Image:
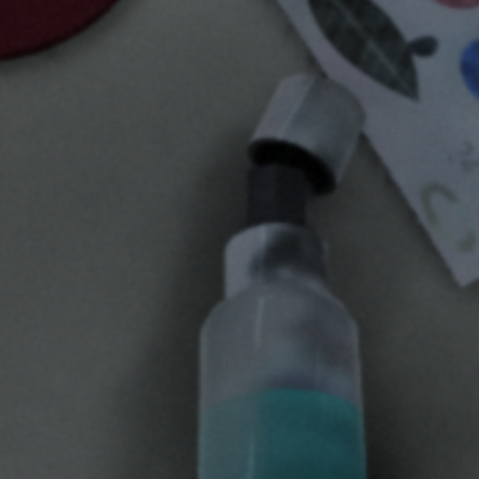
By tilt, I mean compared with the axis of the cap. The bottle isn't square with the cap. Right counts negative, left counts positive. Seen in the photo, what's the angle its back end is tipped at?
-22°
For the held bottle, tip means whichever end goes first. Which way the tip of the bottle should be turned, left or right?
It should be turned to the right.
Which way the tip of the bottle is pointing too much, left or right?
It points too much to the left.
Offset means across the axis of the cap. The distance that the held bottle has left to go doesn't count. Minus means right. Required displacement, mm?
-1.9 mm
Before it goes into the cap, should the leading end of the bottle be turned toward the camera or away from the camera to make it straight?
toward
